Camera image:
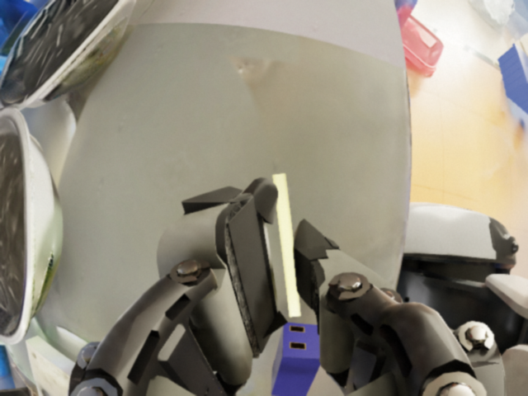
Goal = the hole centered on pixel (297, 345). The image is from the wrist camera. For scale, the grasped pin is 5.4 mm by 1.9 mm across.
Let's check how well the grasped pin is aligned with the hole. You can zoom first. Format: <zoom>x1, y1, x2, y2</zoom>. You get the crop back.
<zoom>220, 230, 360, 370</zoom>
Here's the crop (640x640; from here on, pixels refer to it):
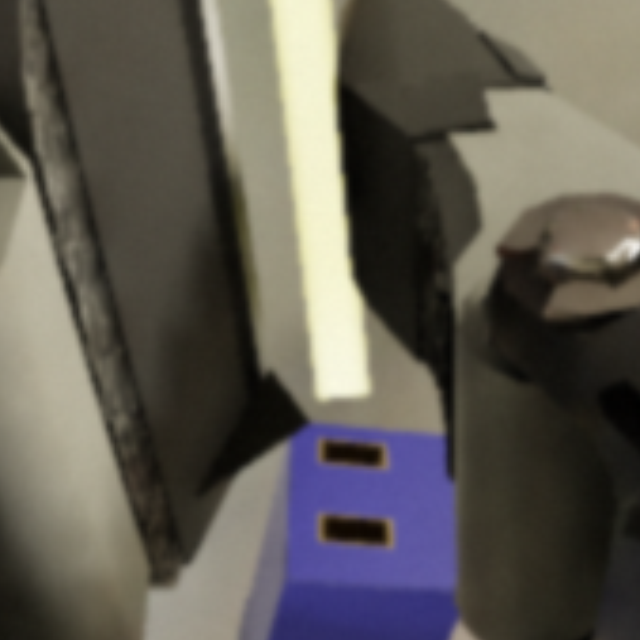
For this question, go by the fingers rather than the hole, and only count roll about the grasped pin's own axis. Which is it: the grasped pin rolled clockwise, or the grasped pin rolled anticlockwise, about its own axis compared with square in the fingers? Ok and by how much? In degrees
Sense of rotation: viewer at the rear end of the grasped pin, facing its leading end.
Hard to tell from this view: probably between 11° clockwise and 17° anticlockwise. I'd look again from closer, or from another side.
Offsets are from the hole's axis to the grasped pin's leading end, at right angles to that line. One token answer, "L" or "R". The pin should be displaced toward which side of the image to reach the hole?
R
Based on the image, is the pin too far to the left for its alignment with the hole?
Yes
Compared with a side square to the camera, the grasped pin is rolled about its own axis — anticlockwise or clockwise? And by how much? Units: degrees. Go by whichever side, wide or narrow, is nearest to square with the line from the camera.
Unclear from this view: somewhere between 19° clockwise and 9° anticlockwise. A closer look or another angle would help.
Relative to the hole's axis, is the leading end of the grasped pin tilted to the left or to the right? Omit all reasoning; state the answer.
Right
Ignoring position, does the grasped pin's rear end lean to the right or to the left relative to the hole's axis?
Left
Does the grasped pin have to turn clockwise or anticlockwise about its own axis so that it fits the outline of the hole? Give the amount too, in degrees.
Can't tell exactly from this view: somewhere between 24° clockwise and 4° anticlockwise. I'd look again from closer, or from another side.
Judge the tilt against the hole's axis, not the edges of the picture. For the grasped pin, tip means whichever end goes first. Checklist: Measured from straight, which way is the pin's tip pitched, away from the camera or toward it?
The tip is pitched 3° toward the camera.
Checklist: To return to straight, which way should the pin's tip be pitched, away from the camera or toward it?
The tip should be pitched 3° away from the camera.
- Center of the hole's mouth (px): [355, 530]
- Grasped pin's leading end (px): [342, 391]
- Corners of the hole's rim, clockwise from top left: [322, 515], [387, 520], [388, 545], [322, 539]
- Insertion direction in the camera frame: [-0.12, 0.97, 0.21]
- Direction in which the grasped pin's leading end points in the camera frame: [0.13, 0.99, 0.08]
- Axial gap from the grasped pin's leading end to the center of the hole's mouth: 21.5 mm
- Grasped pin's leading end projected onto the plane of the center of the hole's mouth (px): [307, 527]
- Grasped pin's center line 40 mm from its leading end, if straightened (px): [419, 43]
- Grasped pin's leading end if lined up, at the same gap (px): [395, 395]
